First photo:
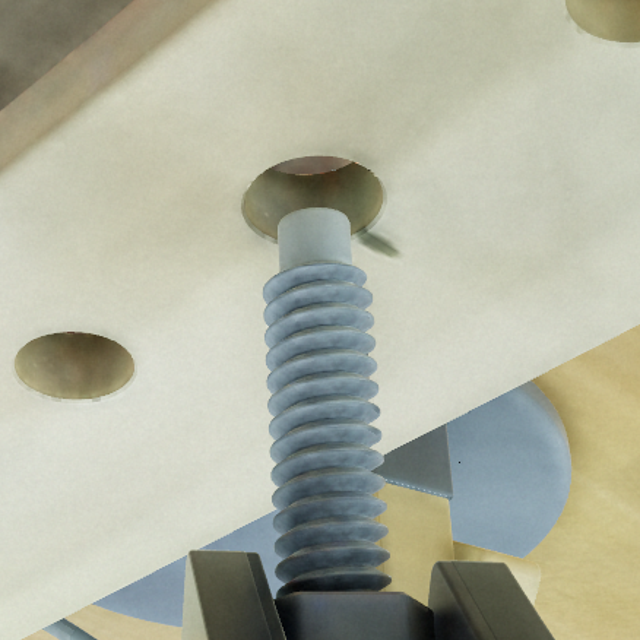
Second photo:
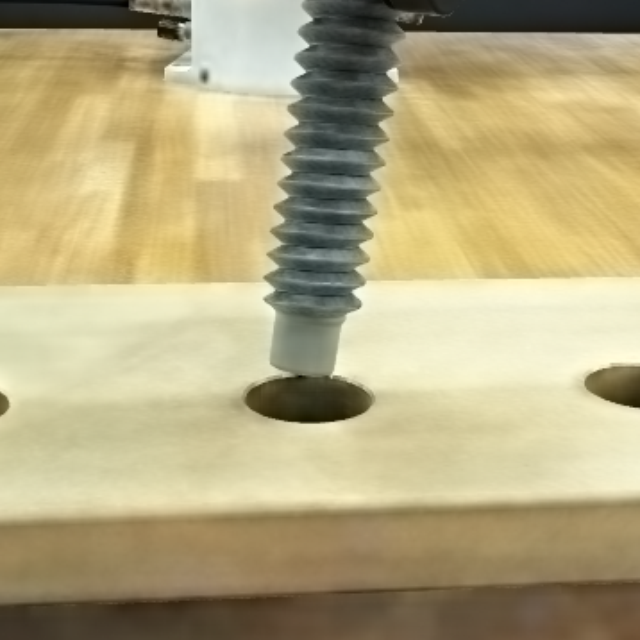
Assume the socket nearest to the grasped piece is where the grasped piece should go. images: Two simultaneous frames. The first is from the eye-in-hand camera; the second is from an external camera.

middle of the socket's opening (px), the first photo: (313, 203)
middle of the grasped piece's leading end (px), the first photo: (313, 220)
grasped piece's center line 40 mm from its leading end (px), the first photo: (334, 602)
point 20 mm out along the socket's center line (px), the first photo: (322, 360)
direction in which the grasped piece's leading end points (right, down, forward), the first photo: [-0.01, -0.95, 0.32]
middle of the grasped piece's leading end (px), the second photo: (300, 370)
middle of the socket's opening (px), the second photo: (308, 397)
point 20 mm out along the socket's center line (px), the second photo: (310, 216)
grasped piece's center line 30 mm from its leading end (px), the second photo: (345, 77)
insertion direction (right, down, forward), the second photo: [-0.02, 0.83, 0.55]
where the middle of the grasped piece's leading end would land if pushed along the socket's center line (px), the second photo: (300, 402)
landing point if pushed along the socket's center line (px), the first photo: (311, 192)
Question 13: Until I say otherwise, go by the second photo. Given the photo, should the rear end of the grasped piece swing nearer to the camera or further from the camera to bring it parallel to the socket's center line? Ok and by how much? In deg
nearer, 11°
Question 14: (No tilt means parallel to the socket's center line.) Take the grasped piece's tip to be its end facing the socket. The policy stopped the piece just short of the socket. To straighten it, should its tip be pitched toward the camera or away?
Its tip should be pitched away from the camera.
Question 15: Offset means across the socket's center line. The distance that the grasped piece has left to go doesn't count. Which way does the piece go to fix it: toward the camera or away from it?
Away from the camera, 1.5 mm.
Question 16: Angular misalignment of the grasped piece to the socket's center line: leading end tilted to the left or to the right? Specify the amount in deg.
left, 8°
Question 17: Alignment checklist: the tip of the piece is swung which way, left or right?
left
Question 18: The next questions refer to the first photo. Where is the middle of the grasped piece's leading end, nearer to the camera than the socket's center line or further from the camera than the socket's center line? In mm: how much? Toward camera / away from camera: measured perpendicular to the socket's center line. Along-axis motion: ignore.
nearer, 1.8 mm
